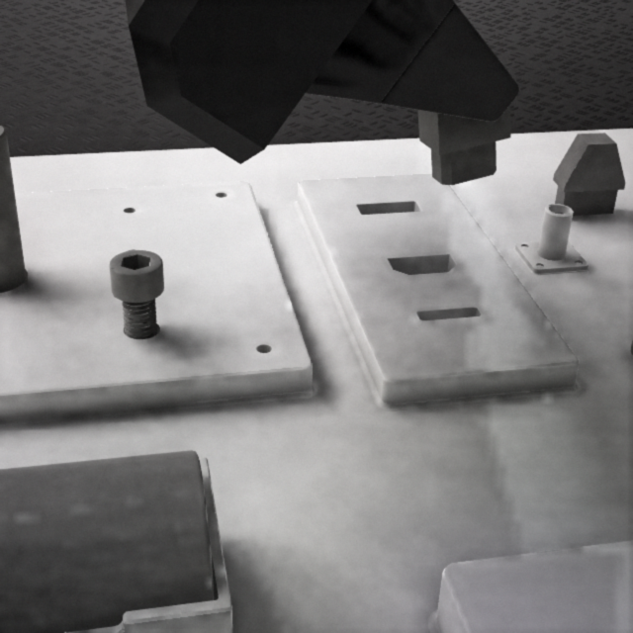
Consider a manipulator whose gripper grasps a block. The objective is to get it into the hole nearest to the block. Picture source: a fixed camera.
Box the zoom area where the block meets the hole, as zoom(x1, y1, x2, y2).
zoom(340, 60, 610, 330)
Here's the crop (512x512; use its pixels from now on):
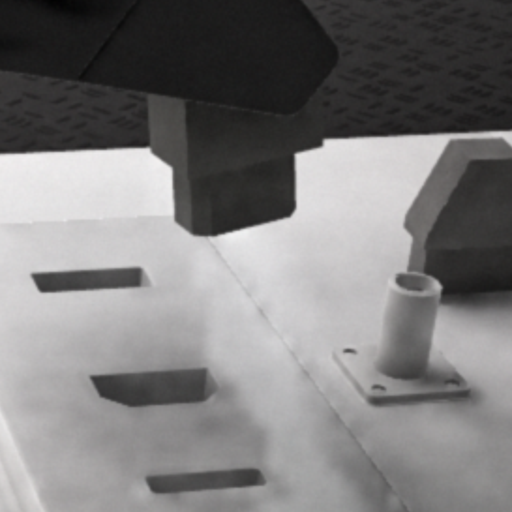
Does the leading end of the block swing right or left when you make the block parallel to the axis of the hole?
Left
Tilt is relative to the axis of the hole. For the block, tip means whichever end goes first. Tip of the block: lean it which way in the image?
Left
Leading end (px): (238, 217)
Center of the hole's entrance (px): (157, 387)
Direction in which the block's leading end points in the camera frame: [0.10, 0.85, 0.51]
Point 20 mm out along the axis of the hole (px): (169, 265)
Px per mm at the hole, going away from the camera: 3.2
